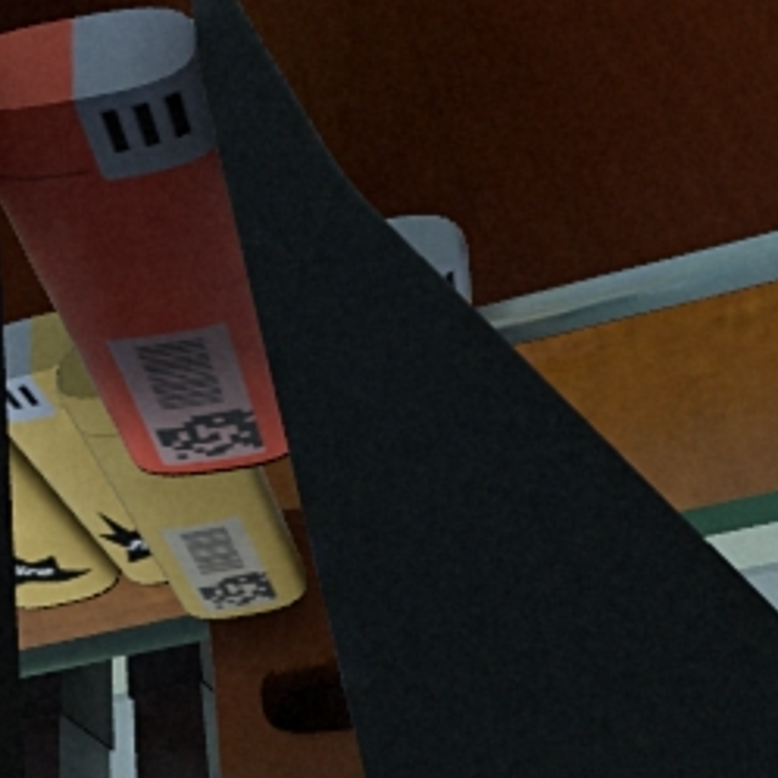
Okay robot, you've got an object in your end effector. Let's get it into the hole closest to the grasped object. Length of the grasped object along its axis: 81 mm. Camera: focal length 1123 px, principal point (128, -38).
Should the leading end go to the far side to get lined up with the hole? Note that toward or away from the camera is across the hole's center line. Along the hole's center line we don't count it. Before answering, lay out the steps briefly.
Leading end at (216, 434), hole at (331, 692)
Gap along the axis ≈ 84.9 mm
Pushed straight in, it lands at (303, 662)
Its miss has a component of 38.5 px to the far side
Scale that way ≈ 6.09 px/mm
Offset = 38.5 / 6.09 = 6.3 mm
=> No

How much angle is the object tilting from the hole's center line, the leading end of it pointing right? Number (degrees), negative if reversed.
0

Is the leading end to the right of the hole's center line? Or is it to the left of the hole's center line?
Left

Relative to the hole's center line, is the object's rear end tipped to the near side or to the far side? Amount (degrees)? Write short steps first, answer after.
If it were straight, the object would be seen about 30° from end-on
It's seen about 26° from end-on
Its rear end leans 30 - 26 = 4° to the near side, so its leading end points to the far side
=> Near side, 4°

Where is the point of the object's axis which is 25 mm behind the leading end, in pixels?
(183, 347)

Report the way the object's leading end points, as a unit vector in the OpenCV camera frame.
[0.22, 0.72, 0.66]

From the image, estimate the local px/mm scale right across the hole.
5.5
